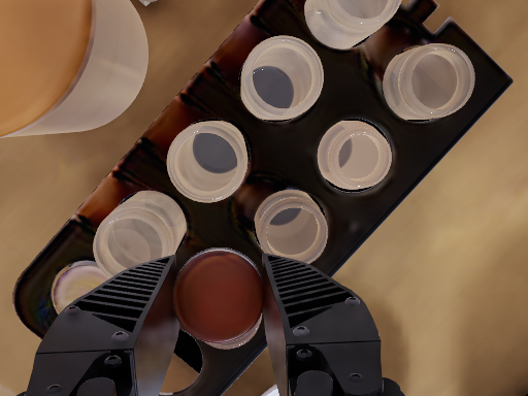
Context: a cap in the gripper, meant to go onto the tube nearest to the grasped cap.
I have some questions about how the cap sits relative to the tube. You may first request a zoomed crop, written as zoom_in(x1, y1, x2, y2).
zoom_in(90, 110, 320, 340)
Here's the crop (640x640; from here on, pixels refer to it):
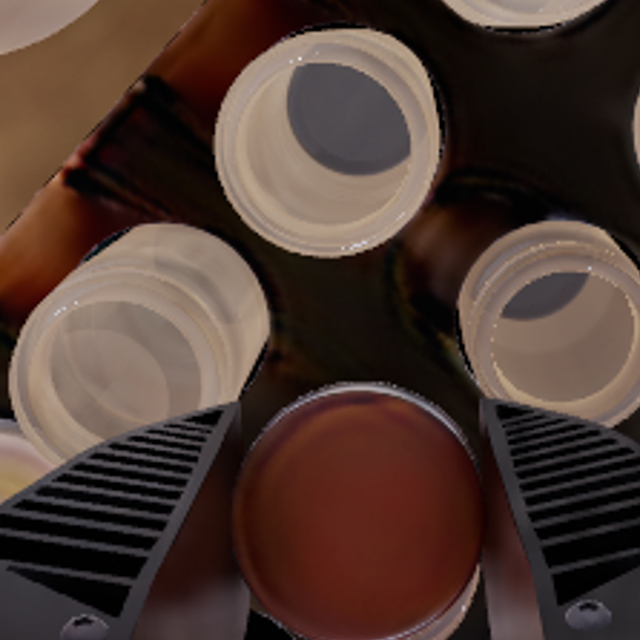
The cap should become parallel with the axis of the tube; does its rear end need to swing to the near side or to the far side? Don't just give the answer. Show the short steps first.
If it were straight, the cap would be seen about 18° from end-on
It's seen about 6° from end-on
Its rear end leans 18 - 6 = 12° to the near side, so its leading end points to the far side
So: Far side
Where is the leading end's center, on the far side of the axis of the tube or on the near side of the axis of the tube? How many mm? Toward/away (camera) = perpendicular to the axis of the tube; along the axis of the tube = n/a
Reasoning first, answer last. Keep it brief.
Leading end at [361, 505], tube at [379, 576]
Gap along the axis ≈ 13.6 mm
Pushed straight on, it lands at [365, 474]
Its miss has a component of 100.1 px to the near side
Scale that way ≈ 7.2 px/mm
Offset = 100.1 / 7.2 = 13.9 mm
So: 13.9 mm to the near side
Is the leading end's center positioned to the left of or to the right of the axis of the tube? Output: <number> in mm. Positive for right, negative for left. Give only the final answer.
-3.1
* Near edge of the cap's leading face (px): [373, 381]
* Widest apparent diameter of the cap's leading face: 252 px
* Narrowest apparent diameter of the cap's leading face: 247 px
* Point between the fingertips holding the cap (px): [364, 501]
